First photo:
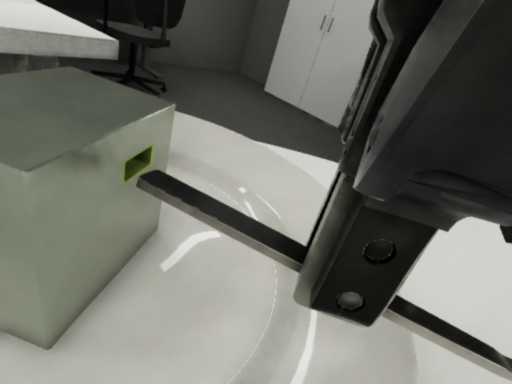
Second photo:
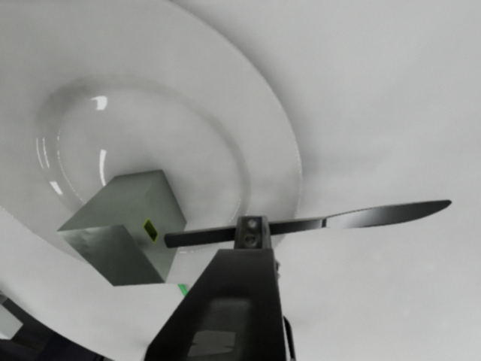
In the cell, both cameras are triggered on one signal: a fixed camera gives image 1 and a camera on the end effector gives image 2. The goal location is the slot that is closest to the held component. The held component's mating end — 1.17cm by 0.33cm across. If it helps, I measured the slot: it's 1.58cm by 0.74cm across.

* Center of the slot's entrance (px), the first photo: [138, 163]
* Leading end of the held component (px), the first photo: [145, 176]
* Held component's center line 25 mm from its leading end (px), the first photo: [219, 215]
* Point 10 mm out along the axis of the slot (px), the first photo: [166, 173]
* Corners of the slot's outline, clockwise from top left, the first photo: [125, 162], [152, 145], [150, 163], [124, 182]
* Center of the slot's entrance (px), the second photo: [151, 230]
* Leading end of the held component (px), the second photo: [165, 241]
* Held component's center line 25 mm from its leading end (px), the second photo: [200, 236]
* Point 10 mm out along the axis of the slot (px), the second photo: [164, 229]
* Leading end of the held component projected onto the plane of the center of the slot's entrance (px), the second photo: [155, 242]
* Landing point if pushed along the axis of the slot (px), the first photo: [121, 167]
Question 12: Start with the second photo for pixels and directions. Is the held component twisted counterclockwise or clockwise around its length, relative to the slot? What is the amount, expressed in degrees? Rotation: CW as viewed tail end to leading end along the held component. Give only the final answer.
10.1 deg clockwise
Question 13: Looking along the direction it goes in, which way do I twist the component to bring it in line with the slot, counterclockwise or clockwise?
Twist it 10.1° counterclockwise.
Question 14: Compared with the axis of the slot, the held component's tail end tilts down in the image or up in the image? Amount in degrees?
1.5 deg up
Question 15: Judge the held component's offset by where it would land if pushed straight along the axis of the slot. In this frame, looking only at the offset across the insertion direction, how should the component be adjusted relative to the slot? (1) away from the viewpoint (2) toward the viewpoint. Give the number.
2
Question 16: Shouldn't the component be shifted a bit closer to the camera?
Yes
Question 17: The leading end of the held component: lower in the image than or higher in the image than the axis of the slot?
Lower
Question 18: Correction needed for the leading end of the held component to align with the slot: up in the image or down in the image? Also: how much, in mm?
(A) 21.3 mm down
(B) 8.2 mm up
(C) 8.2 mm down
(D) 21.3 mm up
B
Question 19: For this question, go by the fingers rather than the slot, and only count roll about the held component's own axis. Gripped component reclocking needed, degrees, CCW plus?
+8.6°
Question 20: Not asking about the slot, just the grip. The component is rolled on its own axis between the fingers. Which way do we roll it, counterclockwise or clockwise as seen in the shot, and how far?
Counterclockwise, 8.6°
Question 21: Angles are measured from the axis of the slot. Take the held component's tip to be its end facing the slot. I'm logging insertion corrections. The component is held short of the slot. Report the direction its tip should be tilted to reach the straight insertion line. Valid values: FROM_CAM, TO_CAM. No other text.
FROM_CAM
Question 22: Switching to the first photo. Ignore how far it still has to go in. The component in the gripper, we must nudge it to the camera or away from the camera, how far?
Away from the camera, 9.3 mm.
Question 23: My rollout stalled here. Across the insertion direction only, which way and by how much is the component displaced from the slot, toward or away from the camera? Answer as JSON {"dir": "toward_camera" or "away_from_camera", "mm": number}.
{"dir": "toward_camera", "mm": 9.3}
